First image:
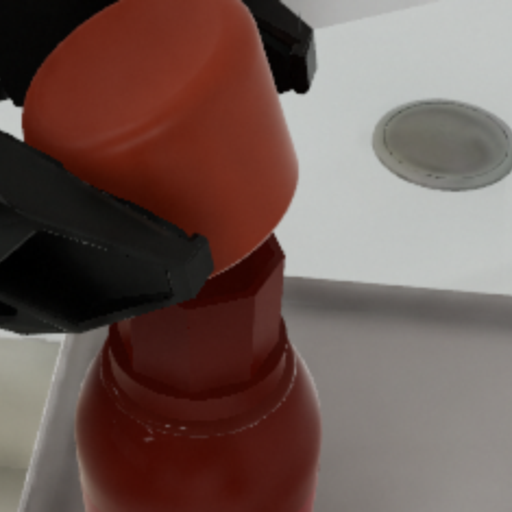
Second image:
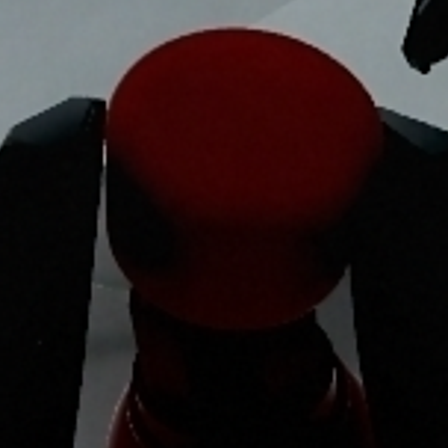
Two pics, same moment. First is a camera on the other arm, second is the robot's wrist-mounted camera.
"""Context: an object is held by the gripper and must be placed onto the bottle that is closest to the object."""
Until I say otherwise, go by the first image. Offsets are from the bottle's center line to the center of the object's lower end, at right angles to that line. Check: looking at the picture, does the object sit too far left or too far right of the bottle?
Too far left
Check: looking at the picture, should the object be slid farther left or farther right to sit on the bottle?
Farther right
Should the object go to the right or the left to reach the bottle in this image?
The right
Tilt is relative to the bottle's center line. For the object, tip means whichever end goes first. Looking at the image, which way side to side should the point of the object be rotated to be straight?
Left
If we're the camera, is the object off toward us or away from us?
toward us
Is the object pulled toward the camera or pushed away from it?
pulled
